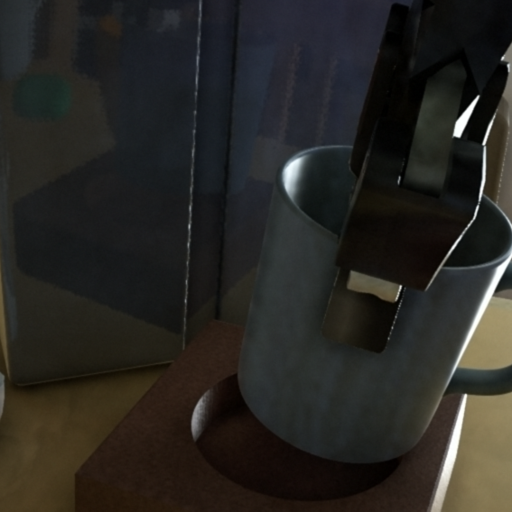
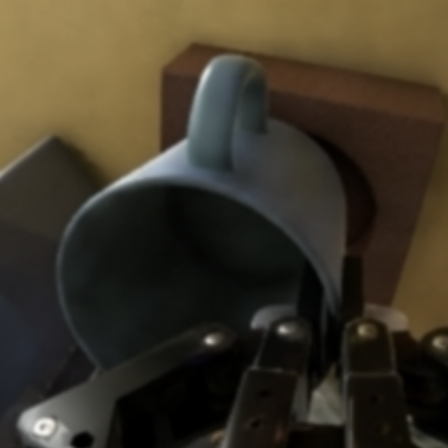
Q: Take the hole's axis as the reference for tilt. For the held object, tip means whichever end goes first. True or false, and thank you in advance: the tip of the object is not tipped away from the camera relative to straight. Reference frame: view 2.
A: False

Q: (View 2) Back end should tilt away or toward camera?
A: away

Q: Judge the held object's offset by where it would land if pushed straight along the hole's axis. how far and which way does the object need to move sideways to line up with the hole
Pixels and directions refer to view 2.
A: 12.5 mm right

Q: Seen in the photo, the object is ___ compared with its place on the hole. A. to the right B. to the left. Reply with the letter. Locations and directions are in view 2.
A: B

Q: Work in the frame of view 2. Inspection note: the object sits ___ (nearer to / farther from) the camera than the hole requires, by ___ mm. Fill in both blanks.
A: Nearer to, 6.7 mm

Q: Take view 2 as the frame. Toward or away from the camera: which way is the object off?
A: Toward the camera
